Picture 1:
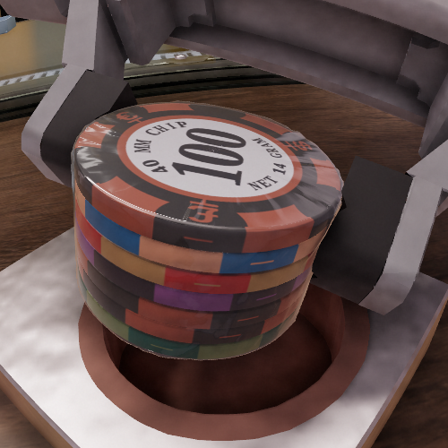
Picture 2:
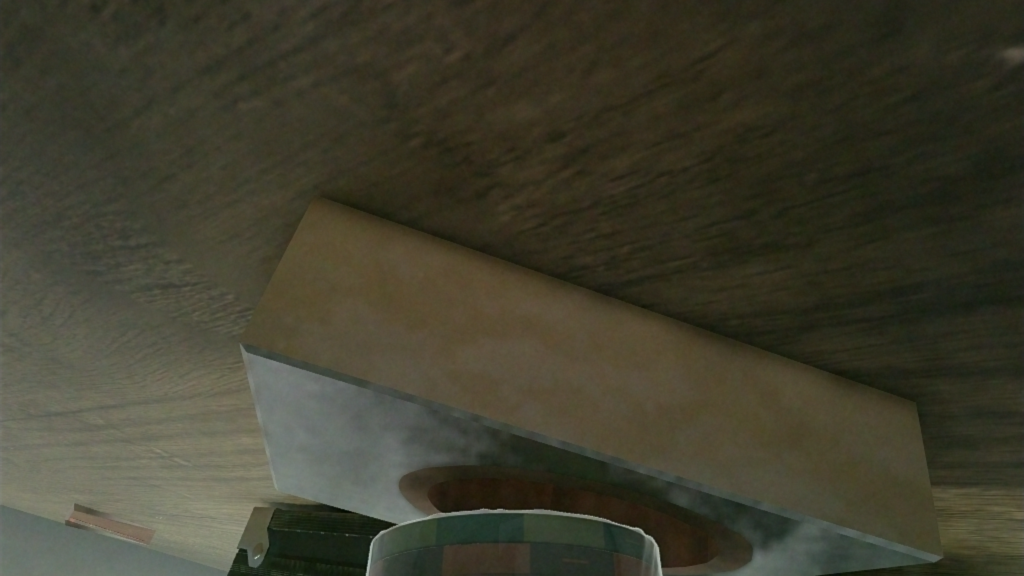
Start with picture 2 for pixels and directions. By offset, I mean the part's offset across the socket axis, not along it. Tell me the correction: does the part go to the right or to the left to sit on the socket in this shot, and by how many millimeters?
To the right, 7.3 millimeters

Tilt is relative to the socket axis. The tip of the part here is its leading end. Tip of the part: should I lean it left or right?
Right.

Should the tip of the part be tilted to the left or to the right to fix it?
The tip should be tilted to the right.

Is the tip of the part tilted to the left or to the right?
The tip is tilted to the left.

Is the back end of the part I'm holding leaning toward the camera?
Yes.

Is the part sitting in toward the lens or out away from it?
in

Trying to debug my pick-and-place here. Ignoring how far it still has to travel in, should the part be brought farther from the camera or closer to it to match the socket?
Farther

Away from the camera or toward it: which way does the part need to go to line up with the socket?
away
